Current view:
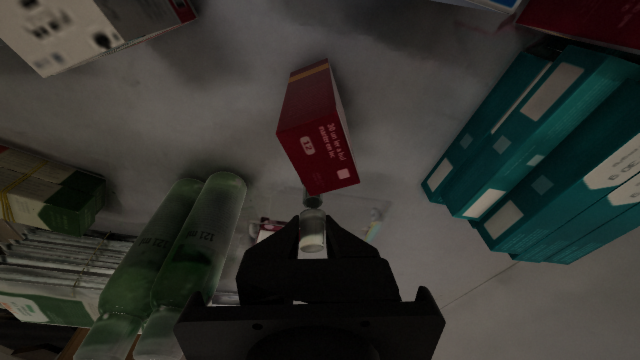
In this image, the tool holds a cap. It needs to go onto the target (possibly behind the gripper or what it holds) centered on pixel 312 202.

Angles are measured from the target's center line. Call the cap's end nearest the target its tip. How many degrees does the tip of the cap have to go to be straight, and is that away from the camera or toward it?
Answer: 11.4°, away from the camera
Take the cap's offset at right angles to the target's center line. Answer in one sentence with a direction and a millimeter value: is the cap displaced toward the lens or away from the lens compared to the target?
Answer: It is displaced 2.8 mm away from the lens.
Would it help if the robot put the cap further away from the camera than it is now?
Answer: No
